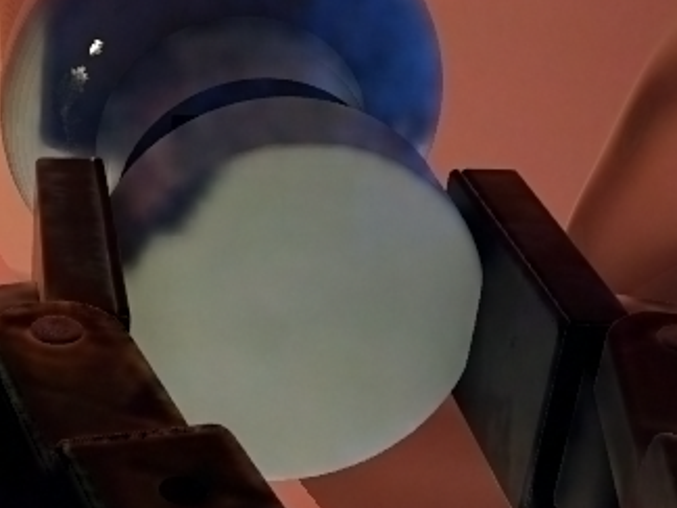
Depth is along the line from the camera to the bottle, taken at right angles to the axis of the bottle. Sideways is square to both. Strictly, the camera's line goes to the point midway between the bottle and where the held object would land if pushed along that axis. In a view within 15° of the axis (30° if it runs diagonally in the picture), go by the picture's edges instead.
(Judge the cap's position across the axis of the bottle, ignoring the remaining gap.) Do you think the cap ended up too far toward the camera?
No
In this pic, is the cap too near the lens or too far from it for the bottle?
Too far
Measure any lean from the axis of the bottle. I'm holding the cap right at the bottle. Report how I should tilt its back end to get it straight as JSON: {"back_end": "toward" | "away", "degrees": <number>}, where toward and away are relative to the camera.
{"back_end": "away", "degrees": 4}
